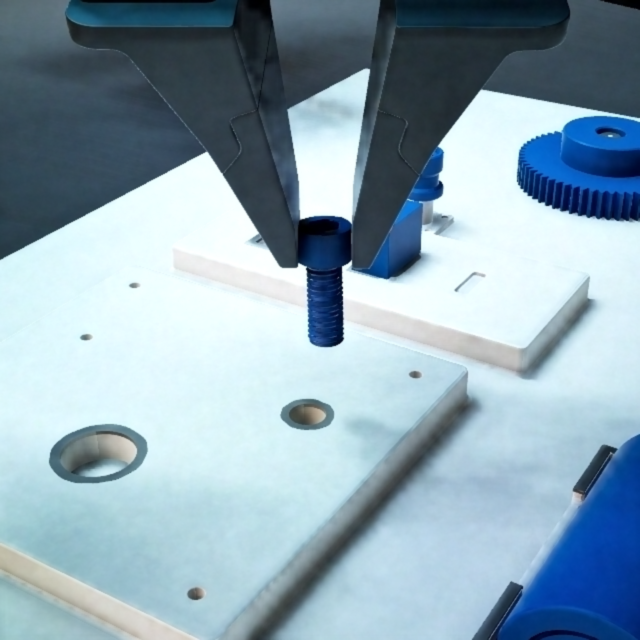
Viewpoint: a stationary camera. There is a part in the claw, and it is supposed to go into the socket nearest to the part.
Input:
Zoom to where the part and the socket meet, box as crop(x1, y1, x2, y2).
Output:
crop(210, 170, 500, 460)
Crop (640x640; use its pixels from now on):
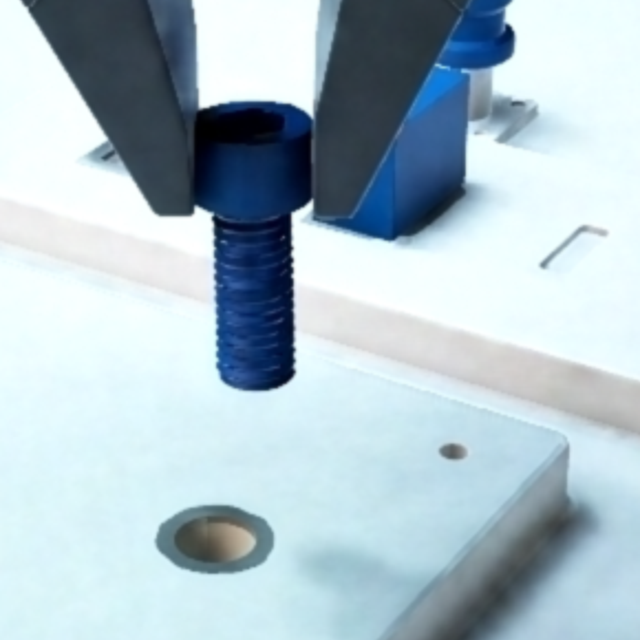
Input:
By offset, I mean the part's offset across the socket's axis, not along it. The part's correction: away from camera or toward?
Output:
Toward the camera.
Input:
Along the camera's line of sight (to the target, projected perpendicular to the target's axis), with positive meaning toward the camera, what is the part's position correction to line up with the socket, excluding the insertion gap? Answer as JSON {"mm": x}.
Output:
{"mm": 3.0}
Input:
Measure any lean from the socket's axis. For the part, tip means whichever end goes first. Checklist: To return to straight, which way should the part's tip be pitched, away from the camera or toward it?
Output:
The tip should be pitched 5° away from the camera.
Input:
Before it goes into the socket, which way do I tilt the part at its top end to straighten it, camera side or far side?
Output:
Camera side
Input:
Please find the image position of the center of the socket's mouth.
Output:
x=215, y=539
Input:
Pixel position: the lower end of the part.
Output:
x=256, y=374
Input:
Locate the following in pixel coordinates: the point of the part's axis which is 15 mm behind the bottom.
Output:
x=253, y=241
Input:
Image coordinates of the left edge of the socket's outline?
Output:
x=173, y=539
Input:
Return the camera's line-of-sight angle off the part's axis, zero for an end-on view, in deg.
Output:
64 deg
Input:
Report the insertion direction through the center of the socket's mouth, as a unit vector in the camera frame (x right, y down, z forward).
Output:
[0.00, 0.87, 0.50]
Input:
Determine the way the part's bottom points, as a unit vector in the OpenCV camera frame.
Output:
[0.02, 0.90, 0.43]
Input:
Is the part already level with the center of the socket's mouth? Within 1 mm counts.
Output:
No
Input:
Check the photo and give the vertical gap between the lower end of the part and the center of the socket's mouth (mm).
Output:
18.8 mm
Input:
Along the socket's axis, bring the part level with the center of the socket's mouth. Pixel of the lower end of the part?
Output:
x=255, y=523
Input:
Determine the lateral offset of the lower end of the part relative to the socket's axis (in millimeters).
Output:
5.3 mm
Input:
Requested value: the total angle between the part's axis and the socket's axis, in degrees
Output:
5 deg
